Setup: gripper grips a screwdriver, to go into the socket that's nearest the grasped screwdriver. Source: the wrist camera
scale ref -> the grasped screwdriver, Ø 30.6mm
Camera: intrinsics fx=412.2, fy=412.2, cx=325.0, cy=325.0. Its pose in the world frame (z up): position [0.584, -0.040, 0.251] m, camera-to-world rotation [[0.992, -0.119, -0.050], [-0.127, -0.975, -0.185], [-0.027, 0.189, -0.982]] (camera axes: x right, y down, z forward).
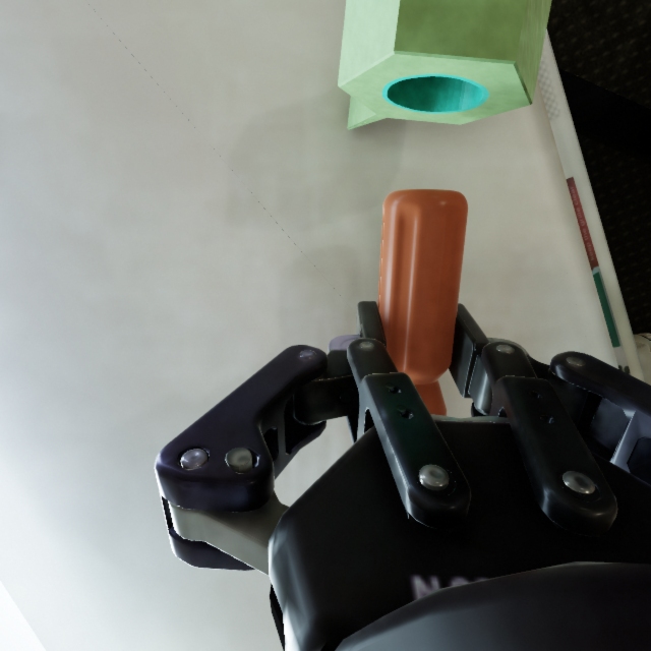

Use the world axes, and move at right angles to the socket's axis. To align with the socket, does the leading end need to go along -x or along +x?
-x
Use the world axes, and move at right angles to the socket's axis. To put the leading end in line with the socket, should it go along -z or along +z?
+z
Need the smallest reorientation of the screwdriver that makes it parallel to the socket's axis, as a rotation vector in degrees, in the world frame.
[-2, 1, -4]
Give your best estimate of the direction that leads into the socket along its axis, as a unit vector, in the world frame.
[0.23, 0.97, 0.00]
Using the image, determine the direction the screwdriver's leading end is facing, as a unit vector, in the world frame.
[0.15, 0.99, 0.04]
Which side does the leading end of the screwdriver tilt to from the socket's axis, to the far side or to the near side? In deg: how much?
near side, 3 deg
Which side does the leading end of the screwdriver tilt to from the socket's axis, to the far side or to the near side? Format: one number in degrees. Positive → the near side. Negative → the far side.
3
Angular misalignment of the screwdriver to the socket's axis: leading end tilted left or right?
left
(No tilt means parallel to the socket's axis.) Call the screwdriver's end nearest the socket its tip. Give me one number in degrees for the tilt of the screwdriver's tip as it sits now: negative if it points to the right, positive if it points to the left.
+4°
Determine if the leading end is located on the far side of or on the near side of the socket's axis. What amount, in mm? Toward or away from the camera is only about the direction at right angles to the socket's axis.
far side, 4.9 mm
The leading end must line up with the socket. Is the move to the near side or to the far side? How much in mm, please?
near side, 4.9 mm
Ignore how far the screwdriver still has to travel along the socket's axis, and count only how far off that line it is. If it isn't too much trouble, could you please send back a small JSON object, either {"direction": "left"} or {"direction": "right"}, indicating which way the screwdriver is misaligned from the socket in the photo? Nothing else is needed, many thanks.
{"direction": "right"}
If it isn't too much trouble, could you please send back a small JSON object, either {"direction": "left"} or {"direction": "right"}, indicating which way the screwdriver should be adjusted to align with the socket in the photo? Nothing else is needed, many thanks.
{"direction": "left"}
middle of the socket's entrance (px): (433, 96)
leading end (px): (425, 191)
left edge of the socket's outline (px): (386, 94)
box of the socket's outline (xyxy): [387, 76, 483, 111]
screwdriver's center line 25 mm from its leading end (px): (419, 261)
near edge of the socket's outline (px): (436, 76)
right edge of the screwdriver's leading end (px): (464, 192)
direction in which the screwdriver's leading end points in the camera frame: [0.03, -0.97, -0.23]
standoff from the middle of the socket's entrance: 30.3 mm
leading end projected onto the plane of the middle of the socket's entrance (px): (438, 101)
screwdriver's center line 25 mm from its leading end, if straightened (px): (415, 261)
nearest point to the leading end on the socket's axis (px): (420, 189)
